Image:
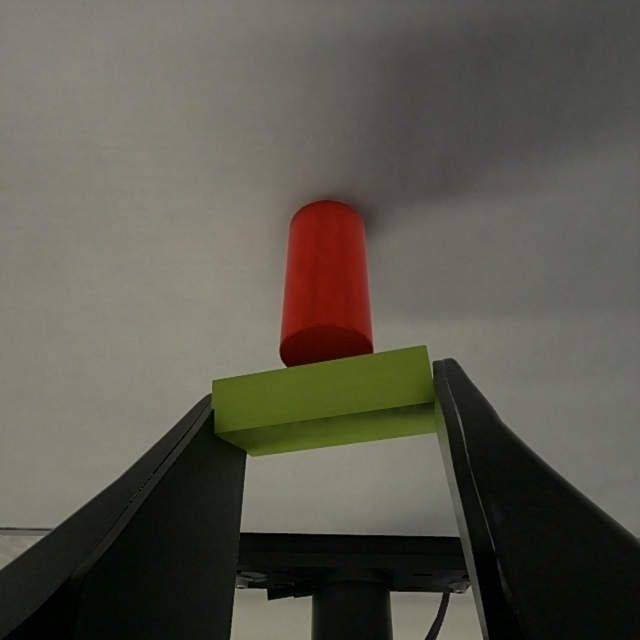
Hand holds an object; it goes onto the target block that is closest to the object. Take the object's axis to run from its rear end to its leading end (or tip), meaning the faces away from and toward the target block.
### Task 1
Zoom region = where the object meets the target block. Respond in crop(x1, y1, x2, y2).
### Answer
crop(190, 250, 580, 640)
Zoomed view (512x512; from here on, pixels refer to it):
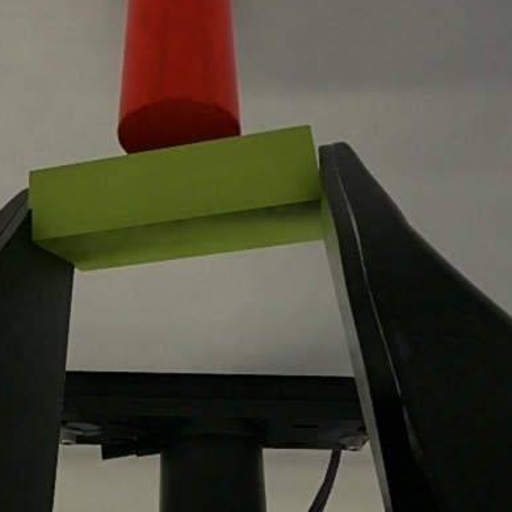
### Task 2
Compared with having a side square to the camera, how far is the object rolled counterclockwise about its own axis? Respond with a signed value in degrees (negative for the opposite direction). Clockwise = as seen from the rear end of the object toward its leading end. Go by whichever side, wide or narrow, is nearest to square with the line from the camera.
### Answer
12
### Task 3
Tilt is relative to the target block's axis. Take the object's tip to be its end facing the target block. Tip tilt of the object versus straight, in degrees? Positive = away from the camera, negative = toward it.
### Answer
-13°
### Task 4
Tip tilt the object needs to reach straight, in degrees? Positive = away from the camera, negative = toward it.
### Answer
+13°
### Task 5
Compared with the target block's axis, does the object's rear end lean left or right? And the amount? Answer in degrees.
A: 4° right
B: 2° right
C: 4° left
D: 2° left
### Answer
A
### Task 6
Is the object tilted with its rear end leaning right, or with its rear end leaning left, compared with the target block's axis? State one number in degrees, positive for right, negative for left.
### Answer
4
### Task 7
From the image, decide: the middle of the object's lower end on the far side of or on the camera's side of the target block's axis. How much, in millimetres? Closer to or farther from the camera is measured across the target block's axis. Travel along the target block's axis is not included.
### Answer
0.2 mm to the camera's side
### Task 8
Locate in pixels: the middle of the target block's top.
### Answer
(179, 137)
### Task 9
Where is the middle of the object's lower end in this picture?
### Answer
(180, 172)
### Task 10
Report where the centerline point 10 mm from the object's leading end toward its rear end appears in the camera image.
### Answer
(185, 223)
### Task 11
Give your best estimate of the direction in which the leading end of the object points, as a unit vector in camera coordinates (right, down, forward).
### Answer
[-0.07, -0.88, 0.47]
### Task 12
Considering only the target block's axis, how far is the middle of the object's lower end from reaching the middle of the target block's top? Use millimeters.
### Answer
8.3 mm
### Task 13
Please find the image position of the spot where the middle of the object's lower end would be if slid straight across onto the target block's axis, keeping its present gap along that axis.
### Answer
(178, 172)
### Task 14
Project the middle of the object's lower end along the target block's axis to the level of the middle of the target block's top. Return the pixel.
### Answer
(180, 137)
